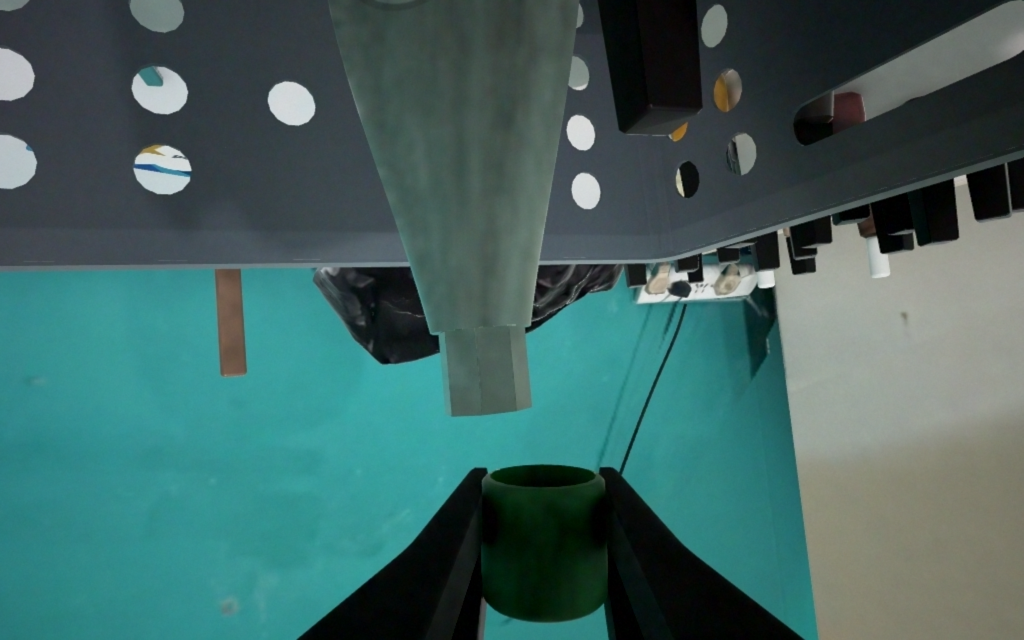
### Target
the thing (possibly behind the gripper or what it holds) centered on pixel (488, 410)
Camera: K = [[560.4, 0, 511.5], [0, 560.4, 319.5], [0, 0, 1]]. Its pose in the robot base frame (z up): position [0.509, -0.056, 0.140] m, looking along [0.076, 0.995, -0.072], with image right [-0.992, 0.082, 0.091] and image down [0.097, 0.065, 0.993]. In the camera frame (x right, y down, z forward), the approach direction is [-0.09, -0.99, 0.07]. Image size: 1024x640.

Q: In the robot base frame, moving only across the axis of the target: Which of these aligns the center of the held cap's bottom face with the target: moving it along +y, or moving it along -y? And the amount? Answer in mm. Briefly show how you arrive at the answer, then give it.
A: Move right ≈ -9.4 mm, along [-1.00, 0.09, 0.00]
Move to the far side ≈ 11.6 mm, along [0.09, 1.00, 0.00]
y: -9.4 × 0.09 + 11.6 × 1.0 = 10.8 mm
So: +y, 10.8 mm
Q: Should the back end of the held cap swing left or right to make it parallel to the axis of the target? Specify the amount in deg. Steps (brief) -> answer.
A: Leading end at [542, 474]
20 mm back along its center line: [544, 585]
If it were straight, that would be at [553, 586]
The difference has a component of 8.7 px left
At about 5.49 px/mm, that's 8.7 / 5.49 = 1.6 mm
Its back end leans asin(1.6 / 20) = 5° that way, so its leading end points right
So: right, 5 deg
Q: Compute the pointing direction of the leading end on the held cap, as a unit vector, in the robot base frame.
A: [-0.08, -0.01, -1.00]
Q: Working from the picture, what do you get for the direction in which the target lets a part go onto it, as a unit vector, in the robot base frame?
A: [0.00, 0.00, -1.00]
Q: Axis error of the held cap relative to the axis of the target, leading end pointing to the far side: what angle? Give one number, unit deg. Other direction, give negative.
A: -1
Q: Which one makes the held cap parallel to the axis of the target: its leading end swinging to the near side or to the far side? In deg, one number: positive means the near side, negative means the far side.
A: -1
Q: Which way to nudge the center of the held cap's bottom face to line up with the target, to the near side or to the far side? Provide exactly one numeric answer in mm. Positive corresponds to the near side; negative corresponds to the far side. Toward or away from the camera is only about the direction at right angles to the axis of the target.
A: -11.6
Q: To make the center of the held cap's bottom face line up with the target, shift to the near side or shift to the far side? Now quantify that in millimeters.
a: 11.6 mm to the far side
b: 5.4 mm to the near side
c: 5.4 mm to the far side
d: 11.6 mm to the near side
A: a
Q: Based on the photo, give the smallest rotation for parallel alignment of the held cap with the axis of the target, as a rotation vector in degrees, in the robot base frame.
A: [0, -5, 0]
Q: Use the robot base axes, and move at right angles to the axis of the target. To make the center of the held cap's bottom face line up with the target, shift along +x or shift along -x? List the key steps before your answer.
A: Move right ≈ -9.4 mm, along [-1.00, 0.09, 0.00]
Move to the far side ≈ 11.6 mm, along [0.09, 1.00, 0.00]
x: -9.4 × -1.0 + 11.6 × 0.09 = 10.4 mm
So: +x
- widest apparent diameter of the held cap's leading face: 124 px
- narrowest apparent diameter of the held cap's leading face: 27 px
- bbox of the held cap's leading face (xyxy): [481, 462, 604, 489]
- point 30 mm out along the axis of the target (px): [501, 559]
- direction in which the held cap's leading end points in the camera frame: [-0.01, -1.00, 0.06]
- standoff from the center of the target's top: 11.5 mm
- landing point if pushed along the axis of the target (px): [536, 411]
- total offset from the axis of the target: 15.0 mm
